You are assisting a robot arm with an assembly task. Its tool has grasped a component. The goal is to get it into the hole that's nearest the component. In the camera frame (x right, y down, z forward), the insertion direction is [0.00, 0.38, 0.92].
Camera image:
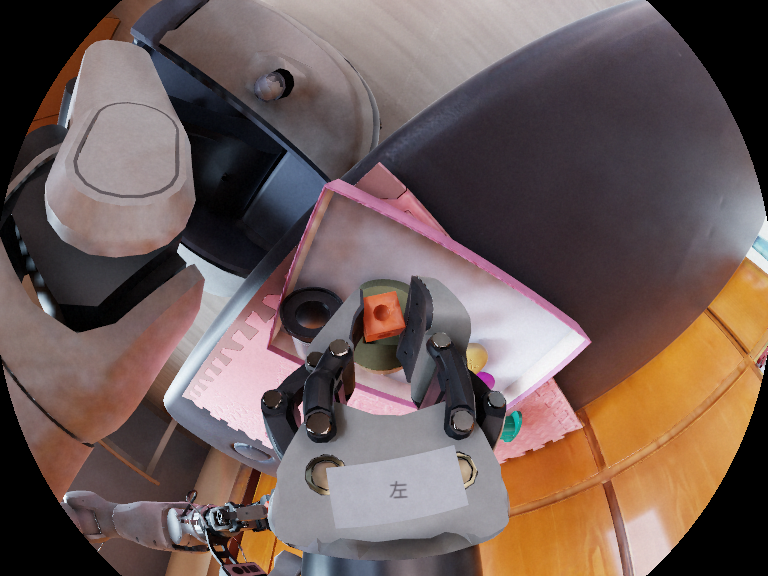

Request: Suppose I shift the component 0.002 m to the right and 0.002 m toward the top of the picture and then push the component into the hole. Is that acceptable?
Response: Not yet. Swing the component's rear end 6 degrees to the left, pivoting on its leading end. Twist it 17 degrees clockwise, as seen from its rear end. Then make that move, and slide it straight in.
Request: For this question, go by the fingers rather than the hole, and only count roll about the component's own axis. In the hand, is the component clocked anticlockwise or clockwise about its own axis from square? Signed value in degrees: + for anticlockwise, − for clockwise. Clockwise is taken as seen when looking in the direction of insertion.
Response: 15
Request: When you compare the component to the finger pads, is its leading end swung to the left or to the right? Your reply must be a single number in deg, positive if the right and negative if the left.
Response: -2
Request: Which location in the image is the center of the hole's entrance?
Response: x=381, y=326
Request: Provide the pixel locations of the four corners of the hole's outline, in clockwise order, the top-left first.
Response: x=364, y=308, x=400, y=309, x=399, y=345, x=362, y=343
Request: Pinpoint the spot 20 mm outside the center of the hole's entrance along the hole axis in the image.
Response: x=381, y=317
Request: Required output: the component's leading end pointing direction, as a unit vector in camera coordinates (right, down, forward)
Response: [-0.10, 0.35, 0.93]
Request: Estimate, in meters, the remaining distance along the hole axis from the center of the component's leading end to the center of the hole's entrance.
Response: Can't tell exactly from nearly end-on: roughly 0.003 to 0.021 m. A look from the side would help.
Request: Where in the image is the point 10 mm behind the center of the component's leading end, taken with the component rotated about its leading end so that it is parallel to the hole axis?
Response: x=378, y=317
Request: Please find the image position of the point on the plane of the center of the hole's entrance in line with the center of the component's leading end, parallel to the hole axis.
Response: x=379, y=329
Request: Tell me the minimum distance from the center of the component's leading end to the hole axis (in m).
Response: 0.003
